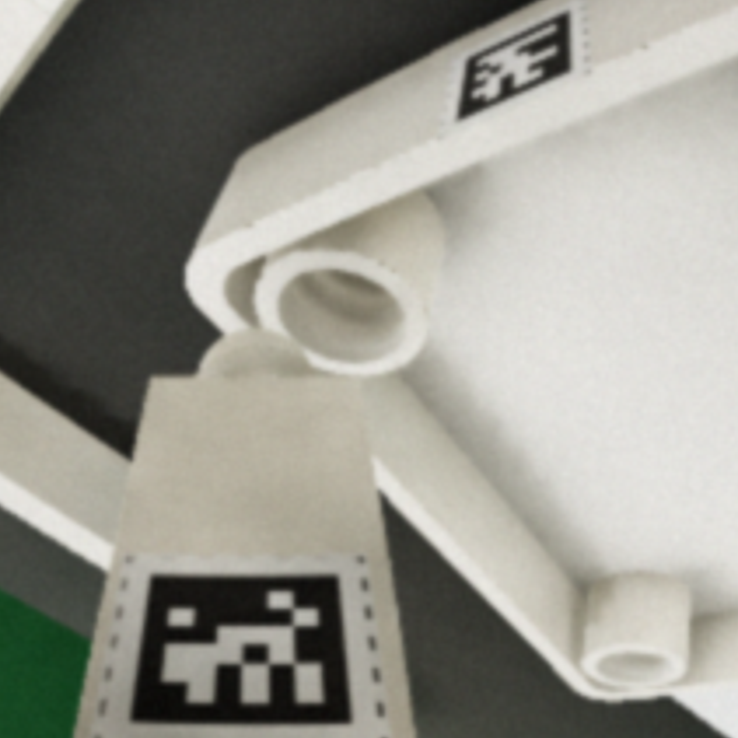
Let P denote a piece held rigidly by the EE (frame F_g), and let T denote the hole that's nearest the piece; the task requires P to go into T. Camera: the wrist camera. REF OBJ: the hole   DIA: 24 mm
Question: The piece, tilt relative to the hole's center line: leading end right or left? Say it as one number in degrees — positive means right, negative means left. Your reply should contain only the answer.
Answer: -10

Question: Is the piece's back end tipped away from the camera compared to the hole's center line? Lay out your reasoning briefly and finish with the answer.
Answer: If it were straight, the piece would be seen about 53° from end-on
It's seen about 30° from end-on
Its back end leans 53 - 30 = 23° toward the camera, so its leading end points away from the camera
Answer: no

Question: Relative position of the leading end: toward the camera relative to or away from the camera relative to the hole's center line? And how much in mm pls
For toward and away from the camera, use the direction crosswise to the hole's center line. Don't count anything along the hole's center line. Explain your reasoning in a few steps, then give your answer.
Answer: Leading end at (256, 376), hole at (340, 318)
Gap along the axis ≈ 15.2 mm
Pushed straight in, it lands at (278, 315)
Its miss has a component of 16.6 px away from the camera
Scale that way ≈ 3.59 px/mm
Offset = 16.6 / 3.59 = 4.6 mm
Answer: away, 4.6 mm
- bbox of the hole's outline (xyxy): [277, 269, 404, 362]
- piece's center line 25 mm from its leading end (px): (254, 457)
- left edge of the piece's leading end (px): (201, 363)
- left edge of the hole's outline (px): (277, 297)
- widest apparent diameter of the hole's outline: 131 px
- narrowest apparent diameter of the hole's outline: 89 px
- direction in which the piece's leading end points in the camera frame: [0.06, -0.48, 0.87]
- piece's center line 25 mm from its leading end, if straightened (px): (213, 492)
